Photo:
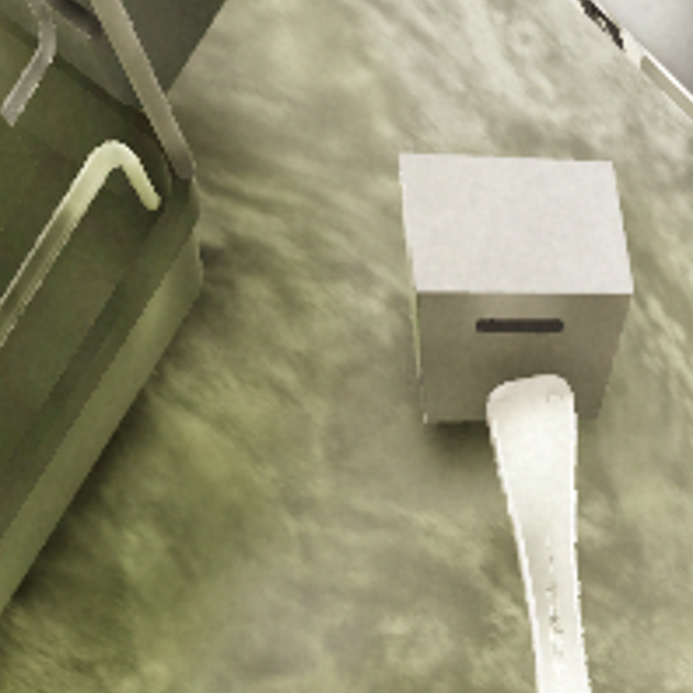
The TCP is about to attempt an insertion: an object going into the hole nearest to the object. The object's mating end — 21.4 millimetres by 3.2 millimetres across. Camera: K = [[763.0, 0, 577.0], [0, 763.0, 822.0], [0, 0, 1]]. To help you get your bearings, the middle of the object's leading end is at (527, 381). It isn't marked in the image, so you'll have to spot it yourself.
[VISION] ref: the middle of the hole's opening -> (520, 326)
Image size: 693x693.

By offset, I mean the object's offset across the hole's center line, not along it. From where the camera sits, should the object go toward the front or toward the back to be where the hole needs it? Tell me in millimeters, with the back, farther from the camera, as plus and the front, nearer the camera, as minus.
-2.6 mm
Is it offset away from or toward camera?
Away
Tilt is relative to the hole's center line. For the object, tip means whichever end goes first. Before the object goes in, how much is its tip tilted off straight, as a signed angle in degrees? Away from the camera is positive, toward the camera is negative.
+20°
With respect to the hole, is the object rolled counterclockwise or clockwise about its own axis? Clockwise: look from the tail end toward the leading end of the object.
counterclockwise
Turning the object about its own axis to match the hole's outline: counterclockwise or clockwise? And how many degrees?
14 deg clockwise
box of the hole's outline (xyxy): [475, 318, 564, 332]
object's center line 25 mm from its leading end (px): (535, 444)
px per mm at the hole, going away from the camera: 3.1
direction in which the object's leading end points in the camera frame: [-0.11, -0.87, 0.48]
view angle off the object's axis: 31 deg
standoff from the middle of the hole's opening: 1.35 cm
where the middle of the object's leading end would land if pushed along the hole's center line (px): (520, 334)
